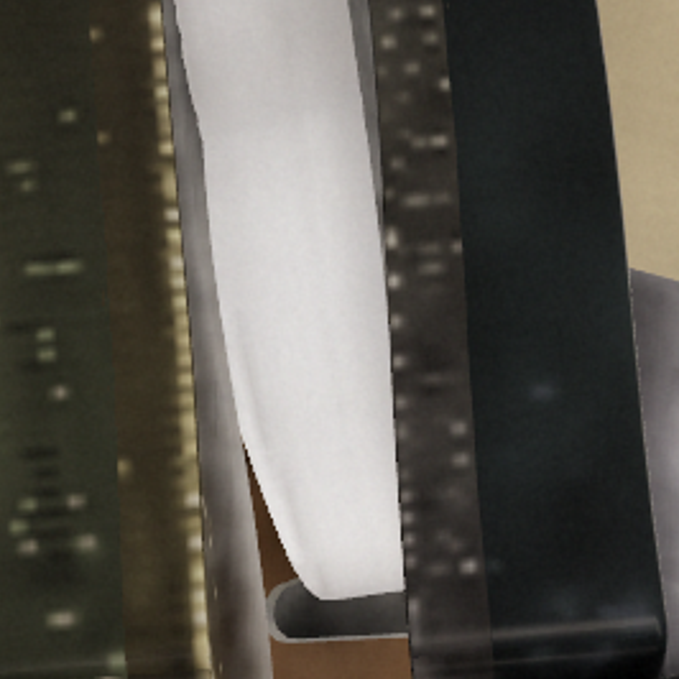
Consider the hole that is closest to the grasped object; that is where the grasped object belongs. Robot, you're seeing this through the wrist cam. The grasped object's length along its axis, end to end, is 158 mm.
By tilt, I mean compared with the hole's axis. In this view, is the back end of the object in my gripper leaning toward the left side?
Yes

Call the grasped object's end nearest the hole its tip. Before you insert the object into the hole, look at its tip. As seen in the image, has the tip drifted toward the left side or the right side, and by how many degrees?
The right side, 7 degrees

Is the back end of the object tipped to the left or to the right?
left

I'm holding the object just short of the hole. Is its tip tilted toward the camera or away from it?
Away from the camera.

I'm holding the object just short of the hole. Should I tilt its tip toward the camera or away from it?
Toward the camera.
